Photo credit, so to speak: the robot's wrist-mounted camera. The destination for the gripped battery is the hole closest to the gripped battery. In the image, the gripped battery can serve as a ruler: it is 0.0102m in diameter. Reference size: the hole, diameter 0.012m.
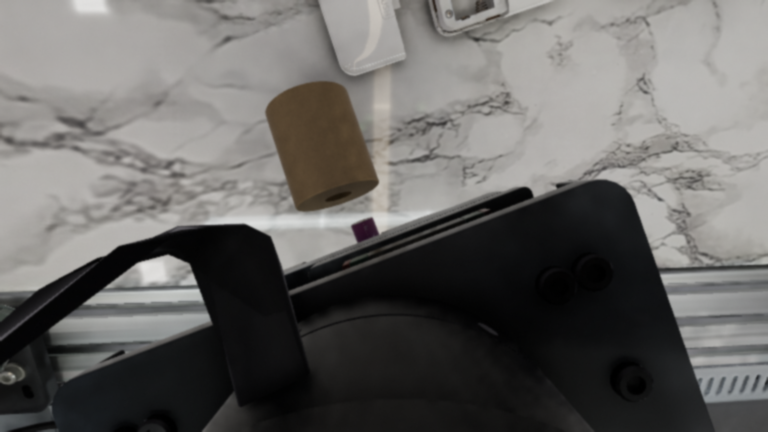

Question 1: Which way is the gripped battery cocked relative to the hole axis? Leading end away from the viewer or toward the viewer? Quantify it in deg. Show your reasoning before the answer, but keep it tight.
If it were straight, the gripped battery would be seen about 83° from end-on
It's seen about 94° from end-on
Its back end leans 94 - 83 = 11° away from the viewer, so its leading end points toward the viewer
Answer: 11° toward
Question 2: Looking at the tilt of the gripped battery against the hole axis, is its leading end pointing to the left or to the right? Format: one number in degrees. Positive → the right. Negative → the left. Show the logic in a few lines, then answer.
Leading end at (361, 220)
10 mm back along its center line: (369, 241)
If it were straight, that would be at (368, 242)
The difference has a component of 1.2 px to the right
At about 2.34 px/mm, that's 1.2 / 2.34 = 0.5 mm
Its back end leans asin(0.5 / 10) = 3° that way, so its leading end points to the left
Answer: -3
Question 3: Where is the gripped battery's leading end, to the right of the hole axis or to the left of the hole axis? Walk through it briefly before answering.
Leading end at (361, 220), hole at (338, 196)
Gap along the axis ≈ 13.3 mm
Pushed straight in, it lands at (351, 191)
Its miss has a component of 13.8 px to the right
Scale that way ≈ 2.31 px/mm
Offset = 13.8 / 2.31 = 6.0 mm
Answer: Right
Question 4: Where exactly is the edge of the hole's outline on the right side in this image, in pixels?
(351, 192)
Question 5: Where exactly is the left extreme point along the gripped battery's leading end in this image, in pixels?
(350, 224)
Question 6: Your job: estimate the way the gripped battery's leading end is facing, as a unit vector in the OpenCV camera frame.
[-0.36, -0.93, -0.08]
